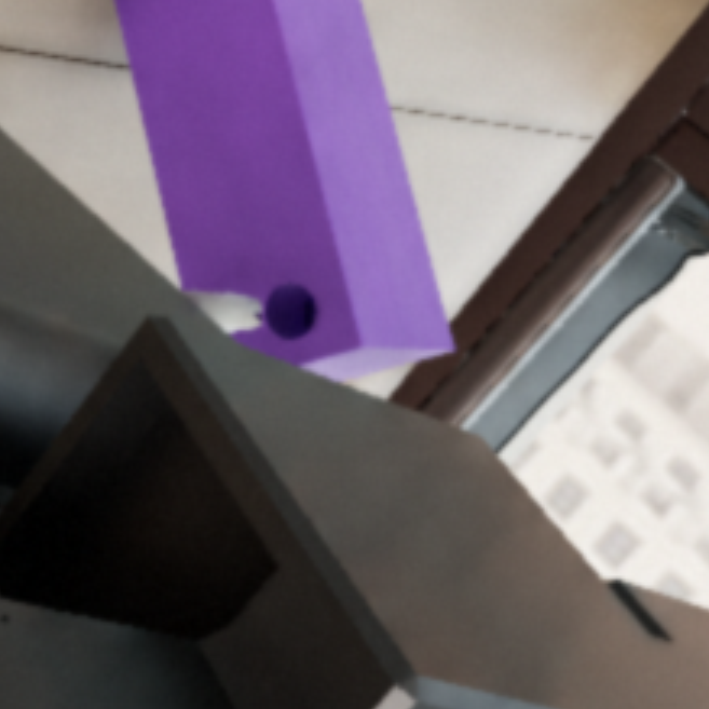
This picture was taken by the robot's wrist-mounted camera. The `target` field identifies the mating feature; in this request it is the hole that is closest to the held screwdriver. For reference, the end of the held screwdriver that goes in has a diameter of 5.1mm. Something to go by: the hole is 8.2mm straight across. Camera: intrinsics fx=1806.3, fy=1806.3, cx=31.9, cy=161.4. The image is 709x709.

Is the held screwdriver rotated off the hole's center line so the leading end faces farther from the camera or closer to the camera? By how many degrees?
1.1° farther
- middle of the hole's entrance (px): (290, 311)
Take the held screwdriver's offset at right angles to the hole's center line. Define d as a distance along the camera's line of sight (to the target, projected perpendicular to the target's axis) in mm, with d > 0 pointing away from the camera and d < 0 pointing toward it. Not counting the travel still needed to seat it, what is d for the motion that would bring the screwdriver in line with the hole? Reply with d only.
2
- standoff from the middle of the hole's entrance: 13 mm
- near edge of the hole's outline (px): (316, 312)
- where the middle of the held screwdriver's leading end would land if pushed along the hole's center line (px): (299, 316)
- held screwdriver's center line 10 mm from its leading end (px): (224, 311)
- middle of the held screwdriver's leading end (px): (257, 313)
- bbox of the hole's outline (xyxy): [264, 282, 316, 339]
